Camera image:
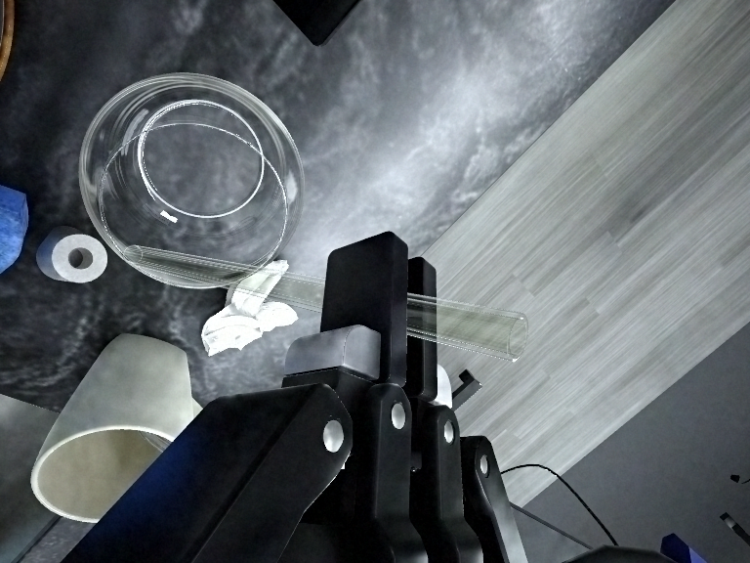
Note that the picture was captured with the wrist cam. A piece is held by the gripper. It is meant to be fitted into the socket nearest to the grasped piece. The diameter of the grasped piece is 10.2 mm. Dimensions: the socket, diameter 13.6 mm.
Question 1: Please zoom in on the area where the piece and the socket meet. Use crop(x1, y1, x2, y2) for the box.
crop(30, 140, 190, 300)
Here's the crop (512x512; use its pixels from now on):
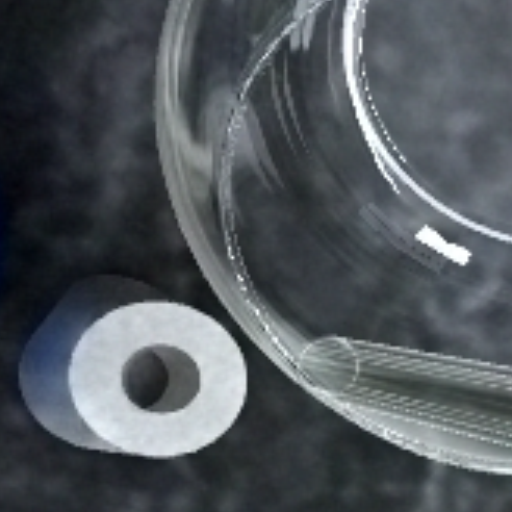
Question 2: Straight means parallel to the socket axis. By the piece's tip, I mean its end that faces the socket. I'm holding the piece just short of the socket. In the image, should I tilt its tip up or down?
Down
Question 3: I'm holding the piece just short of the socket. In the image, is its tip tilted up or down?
Up
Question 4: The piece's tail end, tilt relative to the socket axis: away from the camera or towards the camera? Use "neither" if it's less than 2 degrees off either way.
Towards
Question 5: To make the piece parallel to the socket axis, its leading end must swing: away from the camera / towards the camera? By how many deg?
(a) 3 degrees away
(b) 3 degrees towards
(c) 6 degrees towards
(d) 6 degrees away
b
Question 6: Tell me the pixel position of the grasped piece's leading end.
[327, 367]
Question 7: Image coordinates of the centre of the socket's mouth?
[161, 379]
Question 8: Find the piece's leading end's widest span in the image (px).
68 px
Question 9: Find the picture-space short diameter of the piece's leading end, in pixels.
62 px
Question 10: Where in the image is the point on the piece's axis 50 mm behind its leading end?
[463, 396]
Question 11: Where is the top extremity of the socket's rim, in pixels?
[162, 344]
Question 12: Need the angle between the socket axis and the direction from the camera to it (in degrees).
17 degrees
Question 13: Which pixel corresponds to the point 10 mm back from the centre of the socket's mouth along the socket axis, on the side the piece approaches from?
[180, 379]
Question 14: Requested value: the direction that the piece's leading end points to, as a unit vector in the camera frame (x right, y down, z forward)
[-0.74, -0.12, 0.66]
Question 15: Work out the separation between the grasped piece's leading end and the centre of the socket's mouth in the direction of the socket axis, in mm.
74.4 mm
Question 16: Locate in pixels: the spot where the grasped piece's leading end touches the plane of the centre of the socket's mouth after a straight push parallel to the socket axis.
[164, 363]
